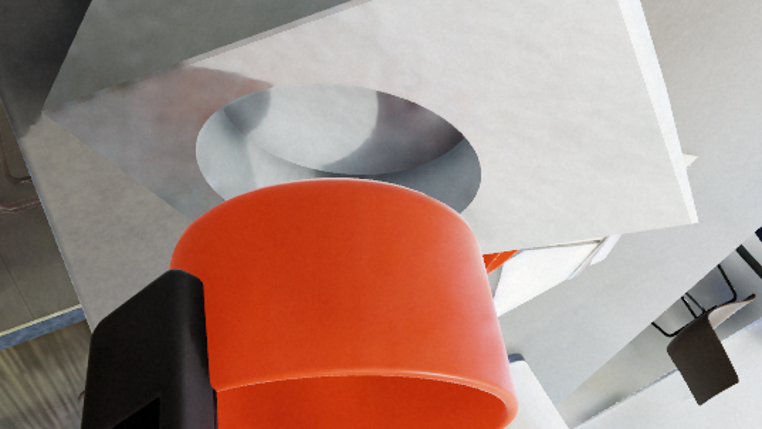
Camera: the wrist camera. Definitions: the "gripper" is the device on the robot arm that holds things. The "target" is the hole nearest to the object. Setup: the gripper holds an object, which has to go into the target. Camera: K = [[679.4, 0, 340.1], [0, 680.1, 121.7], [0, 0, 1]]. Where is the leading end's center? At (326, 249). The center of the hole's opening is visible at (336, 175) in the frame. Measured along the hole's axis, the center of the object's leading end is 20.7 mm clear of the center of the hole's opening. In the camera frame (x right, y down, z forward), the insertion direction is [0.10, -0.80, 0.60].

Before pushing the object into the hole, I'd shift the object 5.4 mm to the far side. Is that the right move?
Not yet. Swing the object's back end 8 deg left, pivoting on its leading end. Then make that move, and push it straight in.
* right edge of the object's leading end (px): (464, 247)
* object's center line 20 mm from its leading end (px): (329, 350)
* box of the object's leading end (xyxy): [183, 171, 467, 304]
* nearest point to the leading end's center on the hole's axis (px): (326, 260)
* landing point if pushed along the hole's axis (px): (337, 161)
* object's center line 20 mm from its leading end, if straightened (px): (313, 350)
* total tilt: 8 deg
